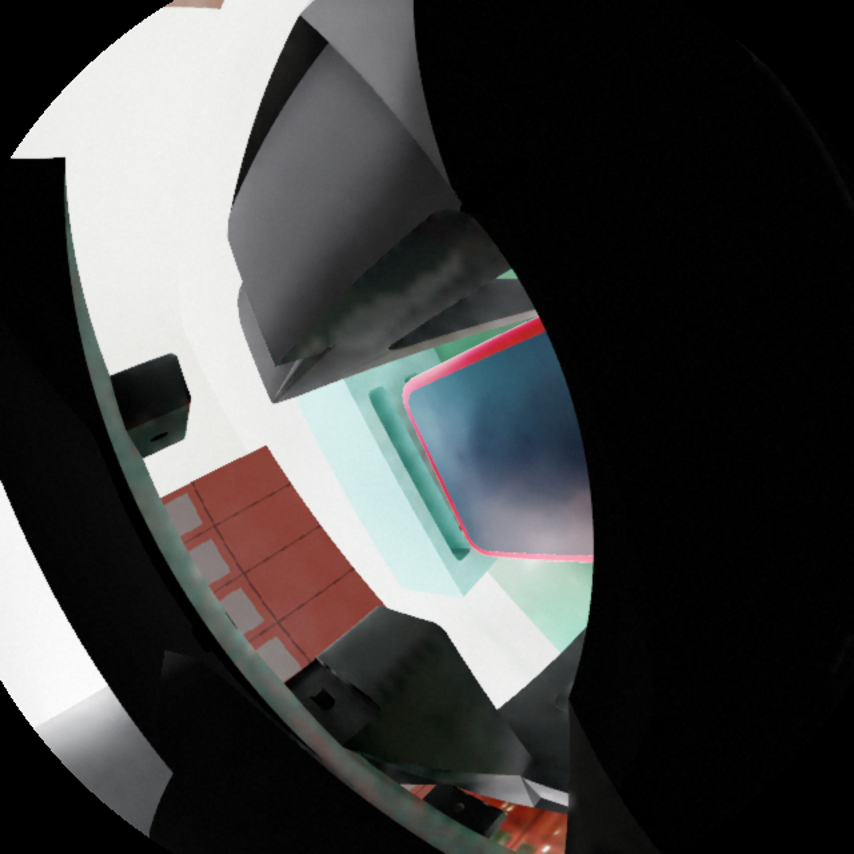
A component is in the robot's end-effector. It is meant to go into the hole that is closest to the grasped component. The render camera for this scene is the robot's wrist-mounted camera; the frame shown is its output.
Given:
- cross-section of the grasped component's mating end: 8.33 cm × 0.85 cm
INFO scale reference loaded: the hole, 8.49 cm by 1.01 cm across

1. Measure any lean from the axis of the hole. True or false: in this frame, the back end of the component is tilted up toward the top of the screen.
False
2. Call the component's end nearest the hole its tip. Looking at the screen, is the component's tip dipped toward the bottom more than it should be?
No
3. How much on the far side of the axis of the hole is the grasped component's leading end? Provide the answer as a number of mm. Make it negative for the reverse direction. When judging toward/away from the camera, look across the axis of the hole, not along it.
7.2
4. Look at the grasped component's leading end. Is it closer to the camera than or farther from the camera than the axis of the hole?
farther
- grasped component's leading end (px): [441, 474]
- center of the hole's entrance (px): [421, 477]
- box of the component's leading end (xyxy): [398, 393, 479, 548]
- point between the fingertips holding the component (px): [643, 435]
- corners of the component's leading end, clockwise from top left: [398, 399], [411, 393], [479, 538], [469, 548]
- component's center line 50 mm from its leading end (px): [540, 459]
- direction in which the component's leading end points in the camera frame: [-0.62, 0.19, 0.76]
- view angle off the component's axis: 41 degrees
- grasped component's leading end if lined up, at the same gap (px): [428, 475]
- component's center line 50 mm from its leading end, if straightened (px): [538, 446]
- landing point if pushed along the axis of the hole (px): [434, 475]
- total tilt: 5 degrees
